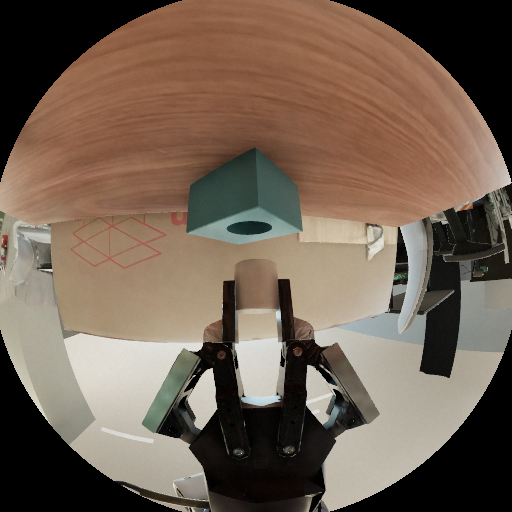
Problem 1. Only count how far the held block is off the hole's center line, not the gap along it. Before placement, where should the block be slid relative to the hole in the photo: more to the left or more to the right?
It should be slid more to the left.

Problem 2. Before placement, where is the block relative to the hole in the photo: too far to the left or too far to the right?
It's too far to the right.

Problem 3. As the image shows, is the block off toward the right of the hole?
Yes

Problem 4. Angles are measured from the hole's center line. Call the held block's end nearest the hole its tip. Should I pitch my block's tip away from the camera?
No.
